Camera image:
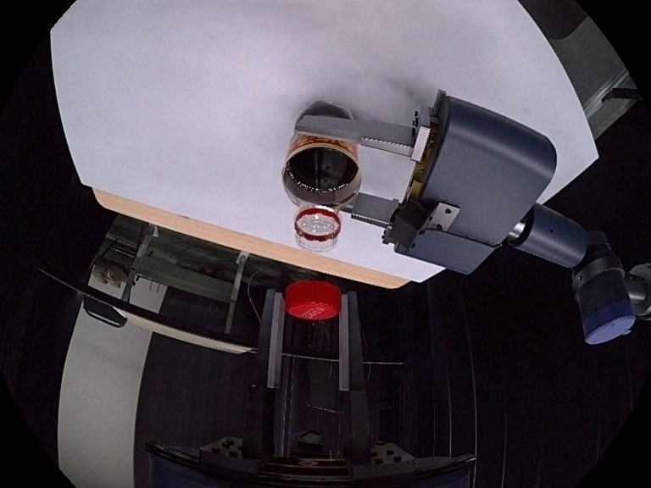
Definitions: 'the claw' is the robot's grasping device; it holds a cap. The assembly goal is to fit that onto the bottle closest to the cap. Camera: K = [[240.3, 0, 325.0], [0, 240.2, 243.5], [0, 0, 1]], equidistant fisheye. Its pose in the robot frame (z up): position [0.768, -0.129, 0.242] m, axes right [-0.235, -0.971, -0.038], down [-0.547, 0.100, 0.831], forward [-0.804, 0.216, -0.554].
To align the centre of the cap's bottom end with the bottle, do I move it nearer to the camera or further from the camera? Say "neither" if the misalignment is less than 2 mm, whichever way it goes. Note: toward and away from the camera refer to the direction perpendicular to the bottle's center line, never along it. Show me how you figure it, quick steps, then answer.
Leading end at [313, 291], bottle at [316, 242]
Gap along the axis ≈ 32.3 mm
Pushed straight on, it lands at [316, 242]
Its miss has a component of 0.5 px nearer to the camera
Scale that way ≈ 0.9 px/mm
Offset = 0.5 / 0.9 = 0.6 mm
Answer: neither
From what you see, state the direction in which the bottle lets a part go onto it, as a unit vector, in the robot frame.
[0.00, 0.00, -1.00]
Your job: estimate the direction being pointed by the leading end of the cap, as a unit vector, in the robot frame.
[0.00, 0.02, -1.00]
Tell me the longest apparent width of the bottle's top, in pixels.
40 px
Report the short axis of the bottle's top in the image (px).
22 px
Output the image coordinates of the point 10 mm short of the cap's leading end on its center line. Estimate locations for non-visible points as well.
[312, 308]
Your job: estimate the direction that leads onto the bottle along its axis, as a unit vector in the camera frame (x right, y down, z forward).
[0.04, -0.83, 0.55]
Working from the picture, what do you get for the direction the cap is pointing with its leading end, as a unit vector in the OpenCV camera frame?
[0.02, -0.83, 0.56]
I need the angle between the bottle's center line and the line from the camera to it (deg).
56°
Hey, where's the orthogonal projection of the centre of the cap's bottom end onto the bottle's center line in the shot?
[313, 291]
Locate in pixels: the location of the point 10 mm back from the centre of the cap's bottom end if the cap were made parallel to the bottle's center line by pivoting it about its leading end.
[312, 308]
